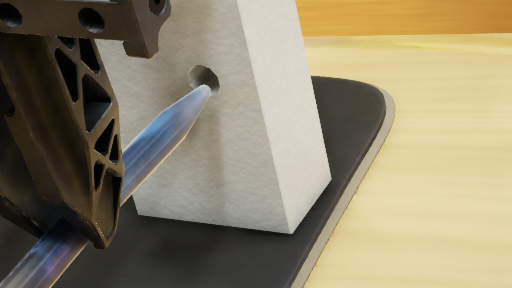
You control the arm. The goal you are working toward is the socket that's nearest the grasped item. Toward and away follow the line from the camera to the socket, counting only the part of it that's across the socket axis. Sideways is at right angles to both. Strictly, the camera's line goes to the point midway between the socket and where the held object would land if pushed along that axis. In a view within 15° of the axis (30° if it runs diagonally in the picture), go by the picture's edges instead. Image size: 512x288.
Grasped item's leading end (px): [205, 90]
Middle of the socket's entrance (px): [203, 80]
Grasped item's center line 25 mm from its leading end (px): [163, 135]
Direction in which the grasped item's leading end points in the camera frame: [0.43, -0.54, 0.72]
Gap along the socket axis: 4 mm
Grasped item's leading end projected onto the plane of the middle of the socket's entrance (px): [212, 83]
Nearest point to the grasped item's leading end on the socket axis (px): [196, 88]
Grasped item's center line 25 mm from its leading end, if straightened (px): [163, 135]
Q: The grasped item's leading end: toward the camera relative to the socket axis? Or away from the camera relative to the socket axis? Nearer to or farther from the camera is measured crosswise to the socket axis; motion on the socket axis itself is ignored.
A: Toward
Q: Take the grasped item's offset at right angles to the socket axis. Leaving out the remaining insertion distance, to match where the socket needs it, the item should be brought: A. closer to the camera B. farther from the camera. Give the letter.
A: B
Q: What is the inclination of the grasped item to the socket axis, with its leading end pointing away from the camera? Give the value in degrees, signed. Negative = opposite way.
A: 0
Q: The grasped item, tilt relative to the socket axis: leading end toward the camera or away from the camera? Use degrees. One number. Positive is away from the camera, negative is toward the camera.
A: 0
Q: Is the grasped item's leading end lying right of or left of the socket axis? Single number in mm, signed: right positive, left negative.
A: 2
